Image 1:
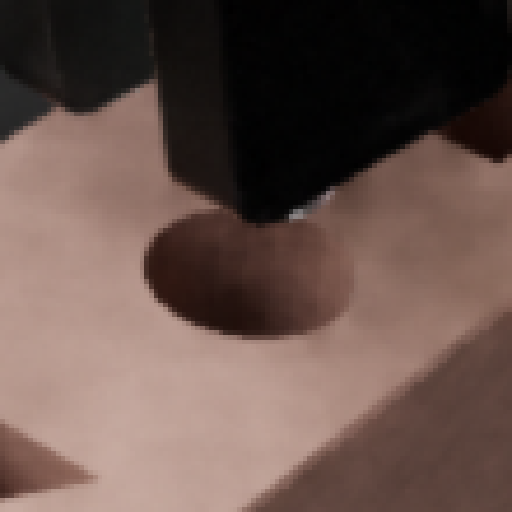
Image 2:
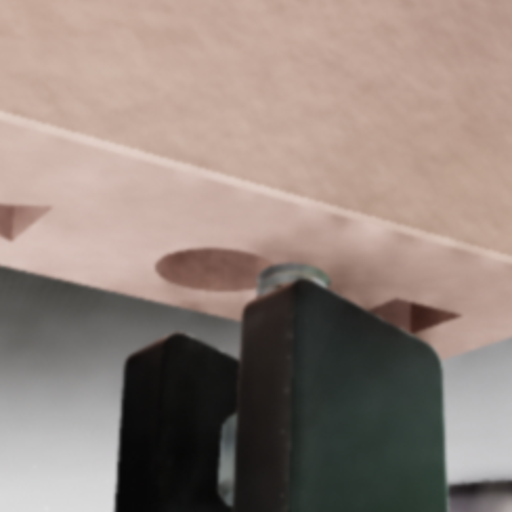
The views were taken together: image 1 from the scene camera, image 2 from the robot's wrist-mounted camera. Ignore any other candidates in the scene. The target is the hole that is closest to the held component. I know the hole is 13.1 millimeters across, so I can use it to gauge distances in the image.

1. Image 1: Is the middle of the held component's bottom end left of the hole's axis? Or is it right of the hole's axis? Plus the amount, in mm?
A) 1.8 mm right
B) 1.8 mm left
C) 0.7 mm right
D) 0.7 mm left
C
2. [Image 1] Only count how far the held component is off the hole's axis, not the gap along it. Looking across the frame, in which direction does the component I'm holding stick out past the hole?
To the right.
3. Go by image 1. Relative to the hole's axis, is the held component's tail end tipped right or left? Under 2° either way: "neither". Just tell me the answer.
Left
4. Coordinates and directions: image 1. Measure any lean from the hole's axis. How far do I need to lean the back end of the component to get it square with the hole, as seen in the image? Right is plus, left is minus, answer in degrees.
9.6°
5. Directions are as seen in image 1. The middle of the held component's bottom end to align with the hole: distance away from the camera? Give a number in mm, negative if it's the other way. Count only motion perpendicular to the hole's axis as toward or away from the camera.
-8.1
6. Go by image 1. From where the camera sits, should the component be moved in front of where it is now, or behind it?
in front
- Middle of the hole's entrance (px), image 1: x=250, y=271
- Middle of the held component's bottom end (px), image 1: x=272, y=186
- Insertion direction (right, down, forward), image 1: [-0.02, 0.79, 0.61]
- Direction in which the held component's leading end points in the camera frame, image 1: [0.15, 0.79, 0.59]
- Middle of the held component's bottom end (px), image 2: x=293, y=281
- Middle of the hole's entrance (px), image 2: x=216, y=270
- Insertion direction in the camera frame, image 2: [0.08, -0.96, 0.28]
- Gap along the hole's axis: 0.7 mm
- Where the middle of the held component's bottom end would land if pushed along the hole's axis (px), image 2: x=293, y=275
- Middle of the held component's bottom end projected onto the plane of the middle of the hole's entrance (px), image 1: x=271, y=195
